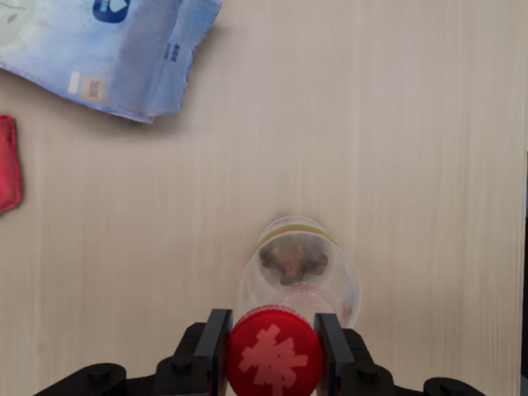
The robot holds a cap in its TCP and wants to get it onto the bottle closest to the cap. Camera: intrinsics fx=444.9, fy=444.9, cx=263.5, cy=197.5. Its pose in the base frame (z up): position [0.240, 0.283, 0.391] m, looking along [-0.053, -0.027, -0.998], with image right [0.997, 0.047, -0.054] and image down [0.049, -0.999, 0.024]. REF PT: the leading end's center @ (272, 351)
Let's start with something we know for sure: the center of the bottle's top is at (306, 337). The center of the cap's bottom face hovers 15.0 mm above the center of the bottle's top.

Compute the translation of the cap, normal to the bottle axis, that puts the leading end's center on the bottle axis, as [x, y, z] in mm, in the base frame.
[11.6, 0.1, 0.0]

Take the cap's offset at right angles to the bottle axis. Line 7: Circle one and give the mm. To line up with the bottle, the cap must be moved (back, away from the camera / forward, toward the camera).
Back, away from the camera, 0.6 mm

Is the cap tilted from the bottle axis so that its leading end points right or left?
left

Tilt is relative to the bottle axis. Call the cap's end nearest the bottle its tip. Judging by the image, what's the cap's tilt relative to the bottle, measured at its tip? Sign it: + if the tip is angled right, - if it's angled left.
-3°

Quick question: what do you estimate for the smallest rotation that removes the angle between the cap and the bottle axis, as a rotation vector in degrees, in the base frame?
[10, -2, 0]

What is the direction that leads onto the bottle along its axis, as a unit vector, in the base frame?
[0.00, 0.00, -1.00]

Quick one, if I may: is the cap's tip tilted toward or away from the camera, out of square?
Away

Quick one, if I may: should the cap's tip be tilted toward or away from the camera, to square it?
Toward

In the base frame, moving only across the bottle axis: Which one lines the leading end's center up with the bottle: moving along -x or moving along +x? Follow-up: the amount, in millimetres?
+x, 11.6 mm
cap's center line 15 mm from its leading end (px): (273, 360)
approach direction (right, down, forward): [0.05, -0.02, 1.00]
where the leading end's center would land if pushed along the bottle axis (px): (274, 335)
